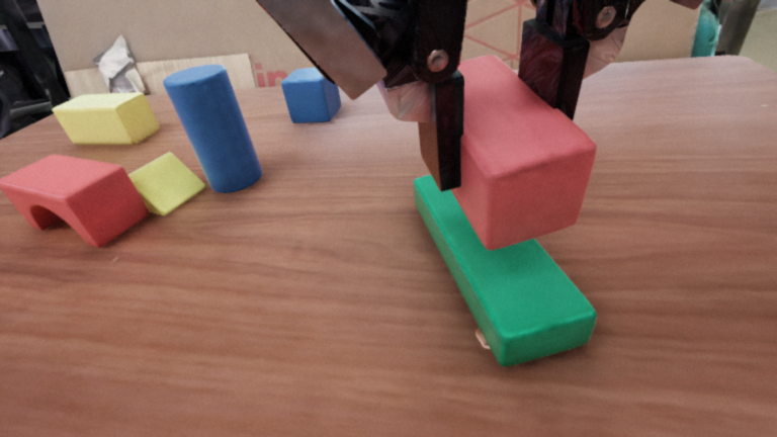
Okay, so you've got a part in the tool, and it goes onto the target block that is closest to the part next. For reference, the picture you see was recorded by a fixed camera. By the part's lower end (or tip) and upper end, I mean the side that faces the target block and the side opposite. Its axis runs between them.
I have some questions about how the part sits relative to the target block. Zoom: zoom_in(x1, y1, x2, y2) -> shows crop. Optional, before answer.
zoom_in(330, 10, 730, 410)
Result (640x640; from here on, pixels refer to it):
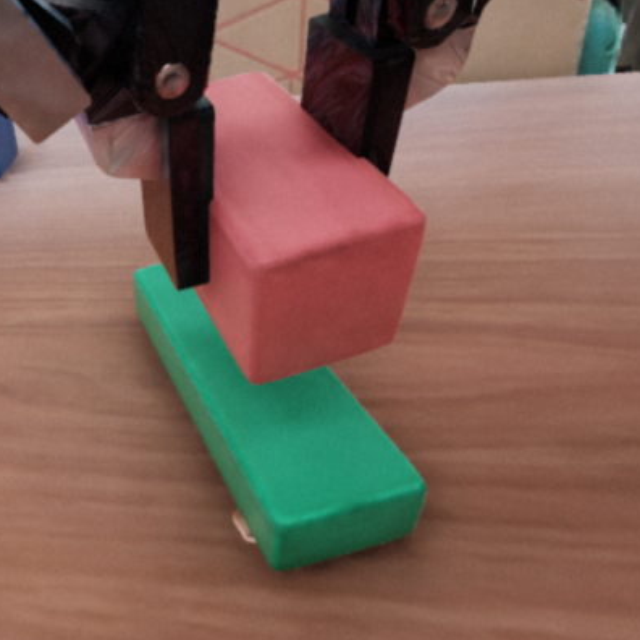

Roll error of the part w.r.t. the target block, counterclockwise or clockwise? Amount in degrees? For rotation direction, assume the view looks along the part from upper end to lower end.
Counterclockwise, 0.1°

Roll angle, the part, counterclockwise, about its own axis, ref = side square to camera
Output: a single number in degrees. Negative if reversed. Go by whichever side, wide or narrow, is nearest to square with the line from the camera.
25.9

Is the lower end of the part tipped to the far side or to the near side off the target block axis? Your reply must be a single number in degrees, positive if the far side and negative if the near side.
9.0

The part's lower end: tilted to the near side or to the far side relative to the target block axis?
Far side

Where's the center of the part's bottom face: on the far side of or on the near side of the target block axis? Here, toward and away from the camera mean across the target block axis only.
Far side

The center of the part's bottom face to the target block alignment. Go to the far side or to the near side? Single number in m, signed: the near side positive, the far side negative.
0.0055
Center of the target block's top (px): (246, 350)
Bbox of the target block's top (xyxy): [130, 246, 435, 529]
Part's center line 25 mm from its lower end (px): (258, 169)
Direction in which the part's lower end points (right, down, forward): [0.15, 0.69, 0.71]
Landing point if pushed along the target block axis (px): (252, 335)
